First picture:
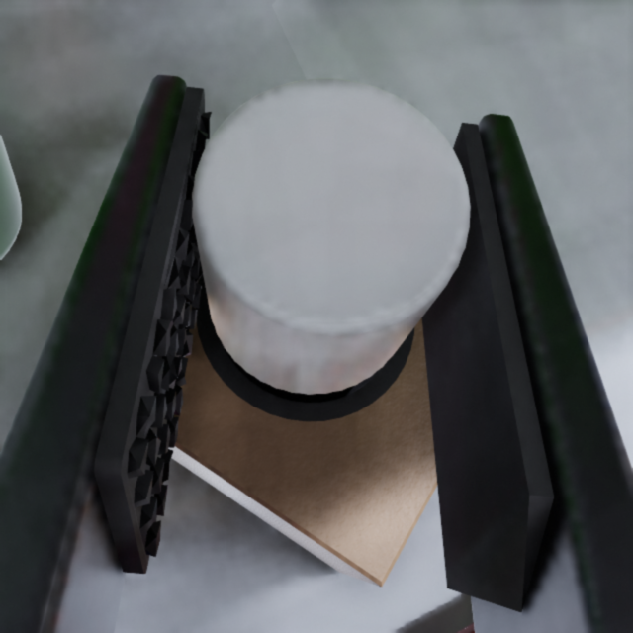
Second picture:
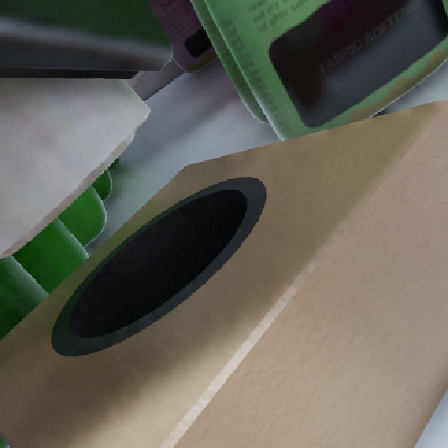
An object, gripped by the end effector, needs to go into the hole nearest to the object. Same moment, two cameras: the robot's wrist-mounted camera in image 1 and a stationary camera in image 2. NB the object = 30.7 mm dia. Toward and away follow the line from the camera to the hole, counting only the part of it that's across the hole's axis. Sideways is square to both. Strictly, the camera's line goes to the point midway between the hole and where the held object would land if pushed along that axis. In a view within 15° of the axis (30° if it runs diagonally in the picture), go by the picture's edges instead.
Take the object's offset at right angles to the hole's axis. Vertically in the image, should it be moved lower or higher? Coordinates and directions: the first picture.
Higher

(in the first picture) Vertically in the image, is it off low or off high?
Low

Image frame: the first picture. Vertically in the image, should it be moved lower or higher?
Higher

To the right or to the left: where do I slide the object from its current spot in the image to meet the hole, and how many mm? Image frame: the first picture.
To the right, 2 mm

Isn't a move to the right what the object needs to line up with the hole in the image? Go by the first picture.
Yes

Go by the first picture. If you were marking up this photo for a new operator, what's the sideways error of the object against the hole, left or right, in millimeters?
Left, 2 mm

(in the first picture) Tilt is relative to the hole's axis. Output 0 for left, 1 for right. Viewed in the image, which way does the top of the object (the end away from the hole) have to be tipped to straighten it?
1
